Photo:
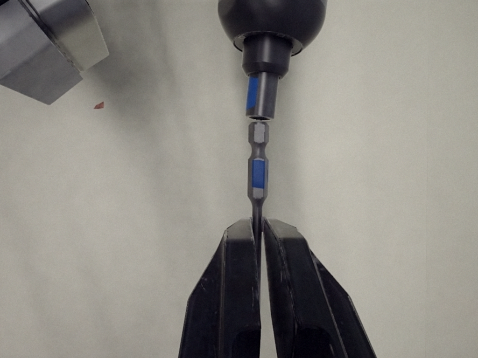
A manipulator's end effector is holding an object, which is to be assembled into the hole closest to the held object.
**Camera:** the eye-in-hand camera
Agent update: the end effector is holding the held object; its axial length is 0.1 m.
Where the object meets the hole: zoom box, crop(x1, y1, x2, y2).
crop(200, 80, 310, 190)
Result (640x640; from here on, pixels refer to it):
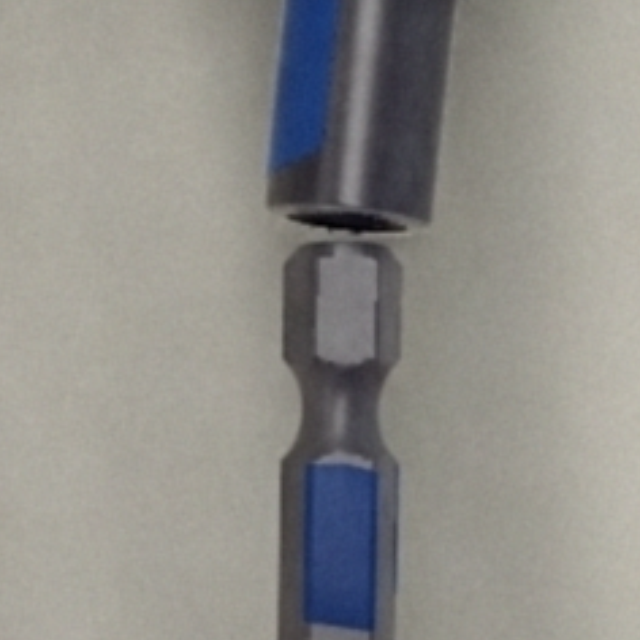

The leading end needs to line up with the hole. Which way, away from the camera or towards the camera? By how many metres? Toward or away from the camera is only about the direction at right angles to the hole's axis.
away, 0.0018 m

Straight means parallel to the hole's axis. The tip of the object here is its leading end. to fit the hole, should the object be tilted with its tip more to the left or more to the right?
right

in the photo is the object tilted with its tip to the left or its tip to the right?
left
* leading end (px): (343, 245)
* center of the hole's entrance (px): (347, 223)
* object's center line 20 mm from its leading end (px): (337, 583)
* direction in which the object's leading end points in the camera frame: [0.01, -1.00, -0.07]
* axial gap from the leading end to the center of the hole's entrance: 0.0015 m
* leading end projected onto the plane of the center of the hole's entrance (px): (346, 219)
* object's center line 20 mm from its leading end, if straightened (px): (305, 581)
